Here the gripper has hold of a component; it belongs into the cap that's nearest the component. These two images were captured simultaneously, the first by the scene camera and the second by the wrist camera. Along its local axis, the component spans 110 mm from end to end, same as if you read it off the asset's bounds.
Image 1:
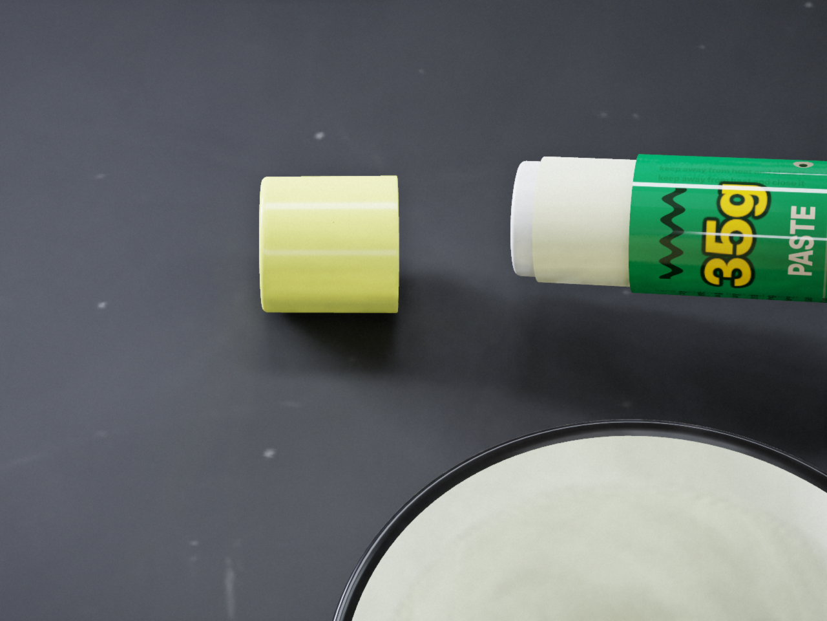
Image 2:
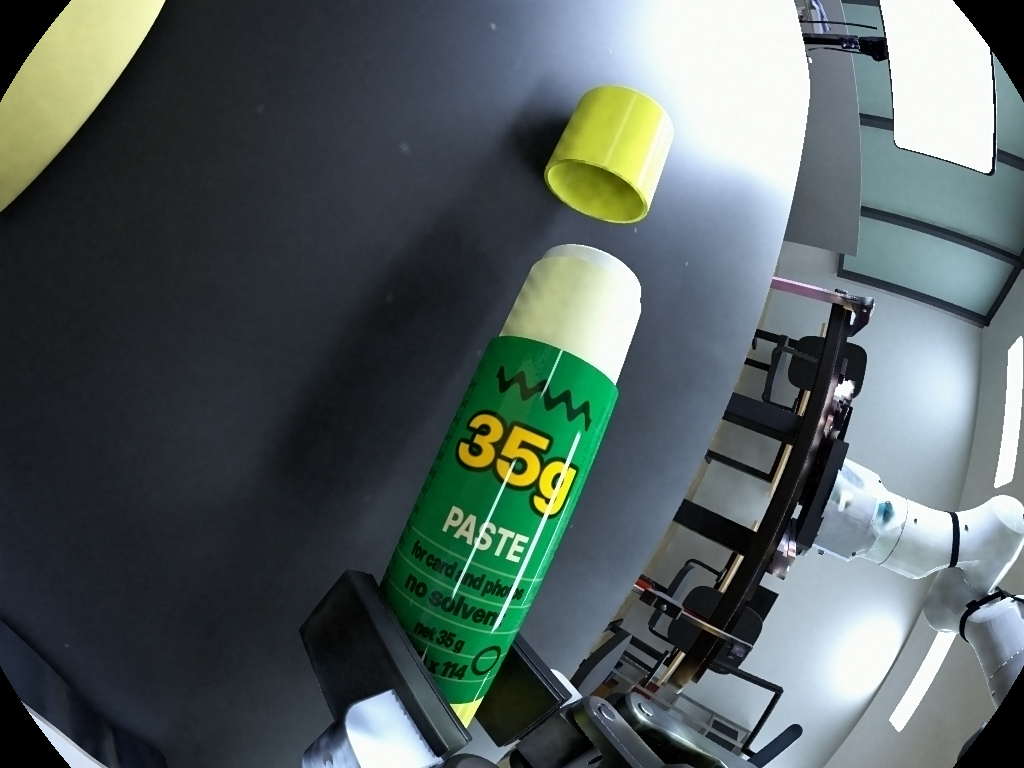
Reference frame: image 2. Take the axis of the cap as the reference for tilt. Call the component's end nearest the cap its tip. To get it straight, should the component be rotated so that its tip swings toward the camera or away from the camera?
Toward the camera
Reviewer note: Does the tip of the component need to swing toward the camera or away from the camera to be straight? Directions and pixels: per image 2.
The tip needs to swing 14° toward the camera.
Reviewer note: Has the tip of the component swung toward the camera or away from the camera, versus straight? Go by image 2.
The tip has swung 14° away from the camera.
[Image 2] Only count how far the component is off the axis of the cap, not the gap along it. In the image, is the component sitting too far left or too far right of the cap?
Right
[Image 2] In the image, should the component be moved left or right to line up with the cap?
Left
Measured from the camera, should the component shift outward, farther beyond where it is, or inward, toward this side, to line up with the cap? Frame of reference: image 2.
Outward
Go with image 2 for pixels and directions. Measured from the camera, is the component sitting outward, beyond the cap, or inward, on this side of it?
Inward
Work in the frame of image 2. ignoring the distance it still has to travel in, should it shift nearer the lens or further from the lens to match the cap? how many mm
further from the lens, 8.6 mm
